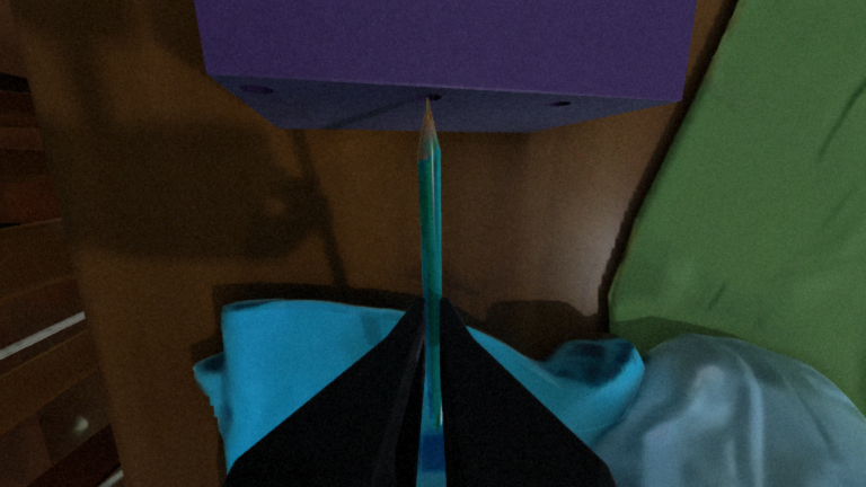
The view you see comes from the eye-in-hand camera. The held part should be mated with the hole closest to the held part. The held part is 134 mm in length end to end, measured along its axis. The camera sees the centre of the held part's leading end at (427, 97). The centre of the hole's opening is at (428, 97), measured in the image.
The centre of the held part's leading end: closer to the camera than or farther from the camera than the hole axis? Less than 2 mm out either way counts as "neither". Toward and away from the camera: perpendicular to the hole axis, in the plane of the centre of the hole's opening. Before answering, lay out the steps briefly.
Leading end at (427, 97), hole at (428, 97)
Gap along the axis ≈ 0.9 mm
Pushed straight in, it lands at (427, 93)
Its miss has a component of 4.1 px closer to the camera
Scale that way ≈ 0.88 px/mm
Offset = 4.1 / 0.88 = 4.7 mm
Final answer: Closer
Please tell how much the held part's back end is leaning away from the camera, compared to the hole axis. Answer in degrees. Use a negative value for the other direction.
+14
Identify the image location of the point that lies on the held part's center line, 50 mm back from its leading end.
(431, 263)
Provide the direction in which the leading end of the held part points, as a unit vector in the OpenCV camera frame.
[-0.02, -0.89, -0.46]
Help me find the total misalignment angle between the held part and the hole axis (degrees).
14°
